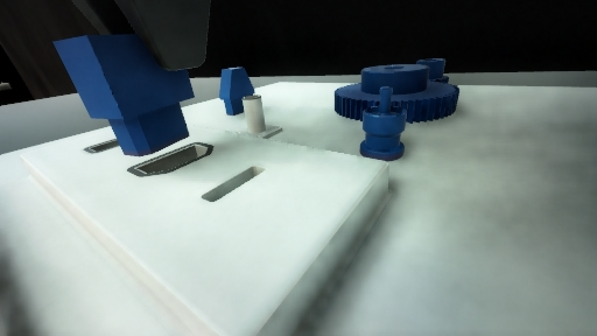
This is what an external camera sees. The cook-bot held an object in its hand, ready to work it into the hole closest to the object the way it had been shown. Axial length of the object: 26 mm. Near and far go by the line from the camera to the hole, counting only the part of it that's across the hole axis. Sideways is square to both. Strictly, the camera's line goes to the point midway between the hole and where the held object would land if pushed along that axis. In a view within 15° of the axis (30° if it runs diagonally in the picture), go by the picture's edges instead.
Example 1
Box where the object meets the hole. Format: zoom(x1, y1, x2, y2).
zoom(60, 0, 310, 250)
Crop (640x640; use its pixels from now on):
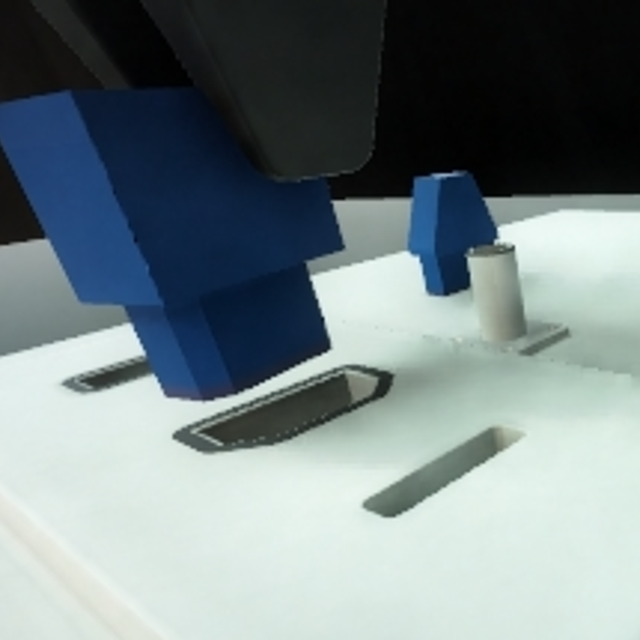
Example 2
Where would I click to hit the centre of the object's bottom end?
(261, 368)
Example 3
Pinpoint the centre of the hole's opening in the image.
(300, 405)
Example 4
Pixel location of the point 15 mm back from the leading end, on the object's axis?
(207, 224)
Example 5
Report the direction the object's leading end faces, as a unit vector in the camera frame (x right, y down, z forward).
[0.10, 0.88, 0.46]
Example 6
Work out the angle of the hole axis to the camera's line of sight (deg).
70
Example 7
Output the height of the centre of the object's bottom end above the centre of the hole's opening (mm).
5
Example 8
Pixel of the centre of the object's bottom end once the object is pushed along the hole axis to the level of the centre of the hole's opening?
(277, 413)
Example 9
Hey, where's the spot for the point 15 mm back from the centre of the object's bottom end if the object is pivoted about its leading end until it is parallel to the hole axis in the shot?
(210, 224)
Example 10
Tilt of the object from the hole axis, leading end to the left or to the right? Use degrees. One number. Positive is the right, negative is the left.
1
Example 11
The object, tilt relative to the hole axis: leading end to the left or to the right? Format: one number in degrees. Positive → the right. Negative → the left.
1
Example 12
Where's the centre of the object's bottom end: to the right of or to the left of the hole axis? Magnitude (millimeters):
2 mm left
